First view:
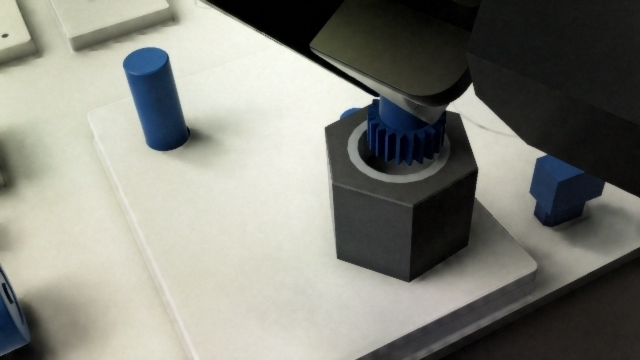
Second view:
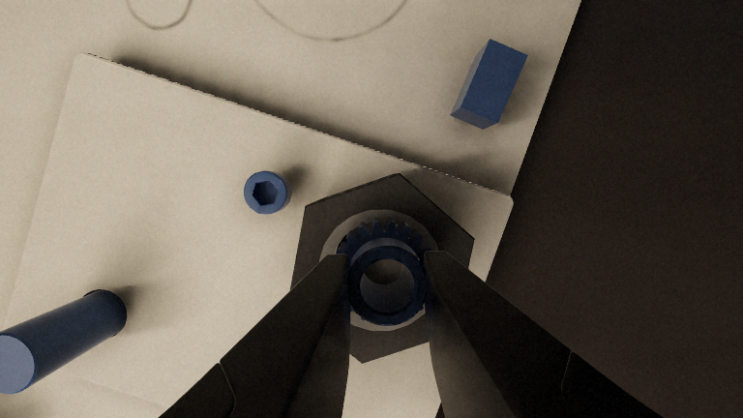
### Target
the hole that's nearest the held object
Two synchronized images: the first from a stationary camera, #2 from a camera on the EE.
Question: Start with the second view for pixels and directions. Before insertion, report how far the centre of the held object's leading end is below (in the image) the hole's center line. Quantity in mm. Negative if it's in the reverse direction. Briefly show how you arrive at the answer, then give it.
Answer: Leading end at [383, 263], hole at [380, 271]
Gap along the axis ≈ 1.6 mm
Pushed straight in, it lands at [383, 261]
Its miss has a component of 9.1 px up in the image
Scale that way ≈ 4.04 px/mm
Offset = 9.1 / 4.04 = 2.3 mm
Final answer: -2.3
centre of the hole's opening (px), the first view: [398, 146]
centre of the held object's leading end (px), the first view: [405, 139]
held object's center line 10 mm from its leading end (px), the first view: [406, 113]
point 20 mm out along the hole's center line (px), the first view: [400, 93]
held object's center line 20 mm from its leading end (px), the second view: [387, 286]
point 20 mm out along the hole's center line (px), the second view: [382, 295]
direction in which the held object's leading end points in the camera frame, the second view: [-0.01, -0.08, 1.00]
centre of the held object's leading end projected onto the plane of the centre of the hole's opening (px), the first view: [405, 143]
